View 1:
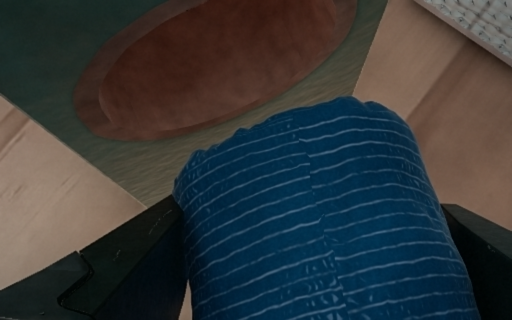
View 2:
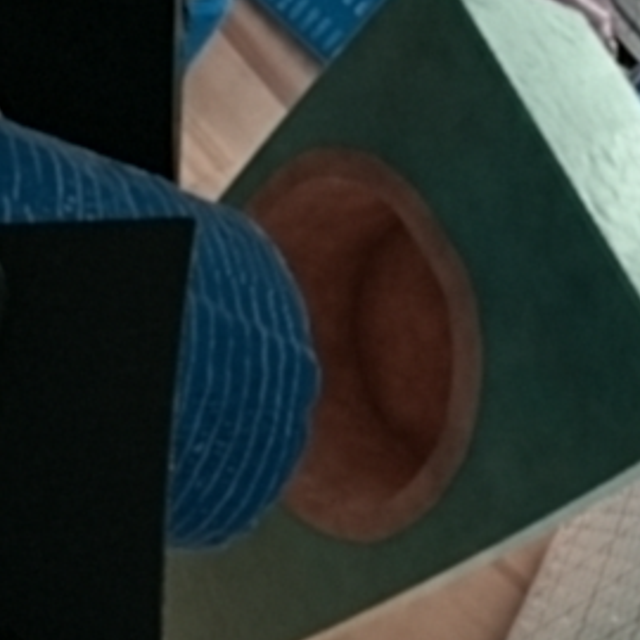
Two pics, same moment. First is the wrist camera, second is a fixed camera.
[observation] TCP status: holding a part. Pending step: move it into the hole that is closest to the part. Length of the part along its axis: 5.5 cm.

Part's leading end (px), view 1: (288, 156)
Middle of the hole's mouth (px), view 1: (222, 68)
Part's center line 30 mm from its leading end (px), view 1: (325, 300)
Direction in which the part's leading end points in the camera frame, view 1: [-0.20, -0.89, 0.41]
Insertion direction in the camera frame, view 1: [-0.39, -0.88, 0.25]
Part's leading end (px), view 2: (211, 385)
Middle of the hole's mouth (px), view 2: (324, 344)
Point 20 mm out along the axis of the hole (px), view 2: (223, 352)
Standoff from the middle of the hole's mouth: 24.1 mm
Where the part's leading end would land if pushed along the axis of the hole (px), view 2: (336, 372)
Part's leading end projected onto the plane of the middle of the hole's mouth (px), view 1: (243, 59)
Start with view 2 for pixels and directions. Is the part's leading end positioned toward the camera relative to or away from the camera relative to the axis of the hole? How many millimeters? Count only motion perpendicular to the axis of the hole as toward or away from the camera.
Toward, 2.1 mm
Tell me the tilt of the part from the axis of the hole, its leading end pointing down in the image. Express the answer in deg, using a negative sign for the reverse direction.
14
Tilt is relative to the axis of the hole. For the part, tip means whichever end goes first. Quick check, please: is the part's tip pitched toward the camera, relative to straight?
No
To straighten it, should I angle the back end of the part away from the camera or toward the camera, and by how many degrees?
Away from the camera, 4 degrees
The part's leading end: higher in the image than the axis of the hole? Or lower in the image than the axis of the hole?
Lower
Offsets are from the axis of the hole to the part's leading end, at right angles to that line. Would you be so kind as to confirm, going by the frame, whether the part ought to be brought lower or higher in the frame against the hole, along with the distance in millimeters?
Higher, 4.6 mm
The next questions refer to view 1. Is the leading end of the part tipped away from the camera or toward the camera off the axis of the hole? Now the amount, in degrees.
Away, 10°
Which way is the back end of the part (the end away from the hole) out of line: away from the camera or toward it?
Toward it
